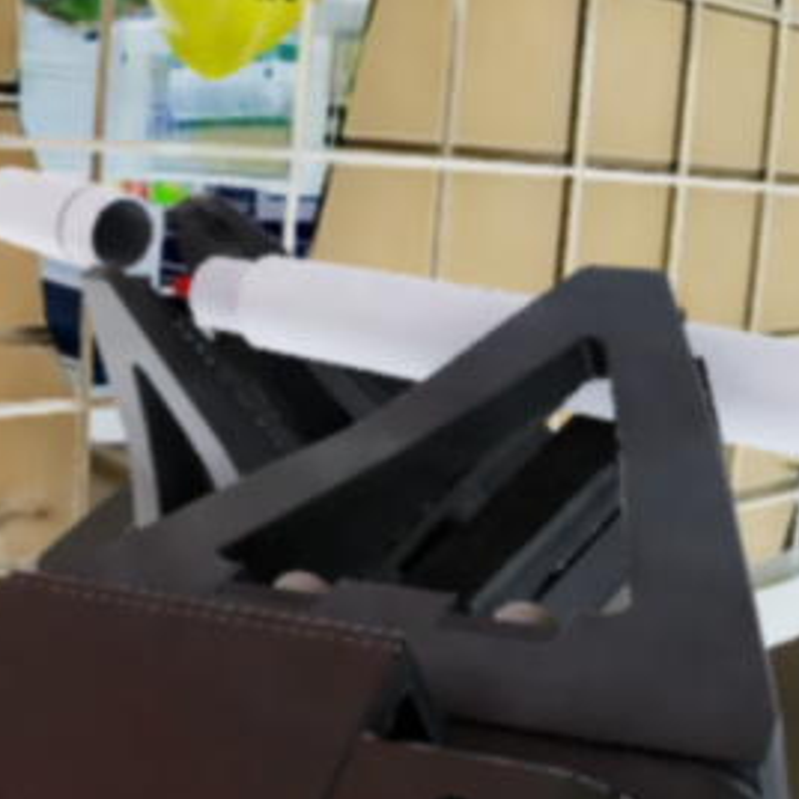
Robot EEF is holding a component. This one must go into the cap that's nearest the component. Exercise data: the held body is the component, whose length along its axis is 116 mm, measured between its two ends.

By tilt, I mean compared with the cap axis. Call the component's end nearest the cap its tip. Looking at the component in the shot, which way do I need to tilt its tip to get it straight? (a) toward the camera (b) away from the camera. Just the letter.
b
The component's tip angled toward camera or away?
toward
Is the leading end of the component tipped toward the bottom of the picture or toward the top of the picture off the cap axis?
down
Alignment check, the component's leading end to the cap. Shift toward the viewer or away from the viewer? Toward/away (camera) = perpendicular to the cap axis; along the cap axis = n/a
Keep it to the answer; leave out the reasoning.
away
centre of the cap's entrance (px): (122, 234)
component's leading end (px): (174, 285)
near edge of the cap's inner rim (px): (93, 225)
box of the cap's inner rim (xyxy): [91, 198, 152, 269]
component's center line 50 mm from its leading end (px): (460, 336)
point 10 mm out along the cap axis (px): (156, 243)
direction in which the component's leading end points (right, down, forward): [-0.78, -0.16, 0.61]
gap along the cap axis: 20.2 mm
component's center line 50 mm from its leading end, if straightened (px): (402, 356)
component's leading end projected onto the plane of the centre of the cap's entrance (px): (104, 263)
